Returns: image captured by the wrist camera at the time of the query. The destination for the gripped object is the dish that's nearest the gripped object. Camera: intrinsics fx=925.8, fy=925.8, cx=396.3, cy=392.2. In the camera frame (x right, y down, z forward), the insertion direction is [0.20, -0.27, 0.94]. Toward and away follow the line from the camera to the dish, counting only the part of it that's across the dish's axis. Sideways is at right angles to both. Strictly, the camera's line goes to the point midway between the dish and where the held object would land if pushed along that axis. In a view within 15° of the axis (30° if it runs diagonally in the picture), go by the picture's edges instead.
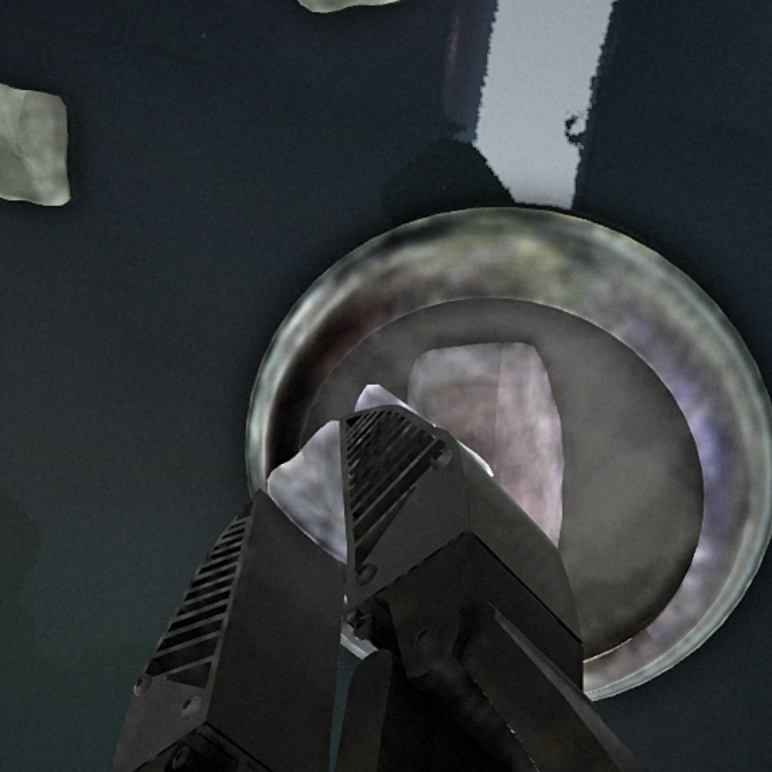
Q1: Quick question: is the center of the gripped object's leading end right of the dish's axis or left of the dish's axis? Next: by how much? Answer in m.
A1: left, 0.0278 m
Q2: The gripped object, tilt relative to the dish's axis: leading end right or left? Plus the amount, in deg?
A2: left, 8°
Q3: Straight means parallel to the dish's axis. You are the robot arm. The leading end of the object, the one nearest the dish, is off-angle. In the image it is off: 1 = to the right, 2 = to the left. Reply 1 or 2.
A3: 2
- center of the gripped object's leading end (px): (346, 498)
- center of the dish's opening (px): (490, 500)
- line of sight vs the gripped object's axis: 27°
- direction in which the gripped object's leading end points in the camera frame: [0.08, -0.33, 0.94]
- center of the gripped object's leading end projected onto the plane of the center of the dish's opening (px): (358, 479)
